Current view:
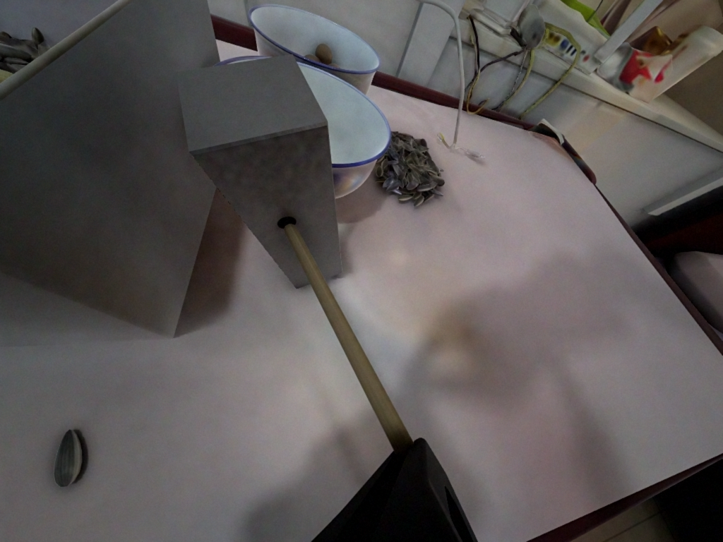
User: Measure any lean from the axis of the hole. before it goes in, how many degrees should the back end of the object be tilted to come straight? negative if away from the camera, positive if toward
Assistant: +3°
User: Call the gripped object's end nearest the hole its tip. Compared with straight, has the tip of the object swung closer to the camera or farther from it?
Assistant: closer
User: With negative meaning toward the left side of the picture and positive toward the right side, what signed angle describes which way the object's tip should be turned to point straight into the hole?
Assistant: +8°
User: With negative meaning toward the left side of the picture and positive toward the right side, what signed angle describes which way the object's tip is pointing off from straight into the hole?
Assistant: -8°
